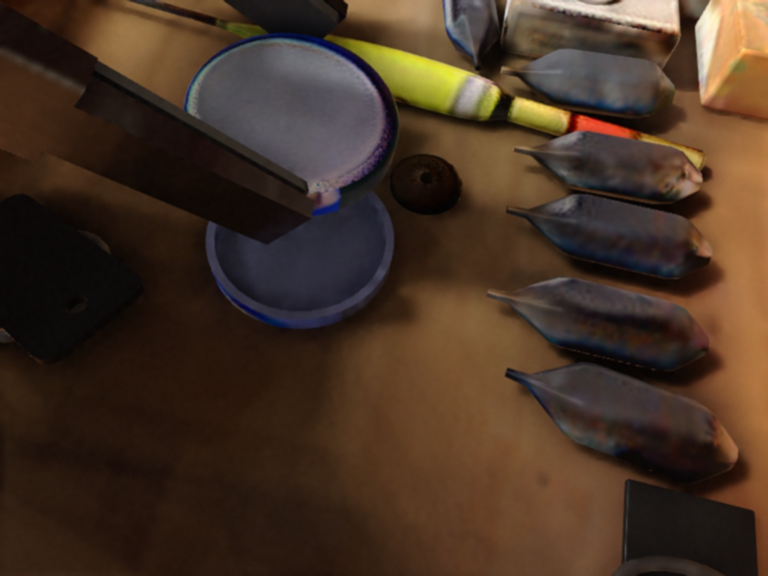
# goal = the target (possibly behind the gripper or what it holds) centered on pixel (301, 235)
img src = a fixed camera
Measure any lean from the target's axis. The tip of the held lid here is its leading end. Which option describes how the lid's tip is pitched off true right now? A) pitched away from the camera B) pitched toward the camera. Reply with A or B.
A

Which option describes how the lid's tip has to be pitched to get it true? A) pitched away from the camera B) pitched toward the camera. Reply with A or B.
B

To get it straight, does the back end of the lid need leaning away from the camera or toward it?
Away from the camera

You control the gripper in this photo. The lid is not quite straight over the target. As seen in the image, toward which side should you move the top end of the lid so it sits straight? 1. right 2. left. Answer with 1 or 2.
2

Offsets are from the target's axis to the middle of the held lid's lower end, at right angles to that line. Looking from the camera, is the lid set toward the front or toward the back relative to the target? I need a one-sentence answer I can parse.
It is set toward the back.

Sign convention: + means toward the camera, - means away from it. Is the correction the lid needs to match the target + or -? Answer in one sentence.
The correction is +.
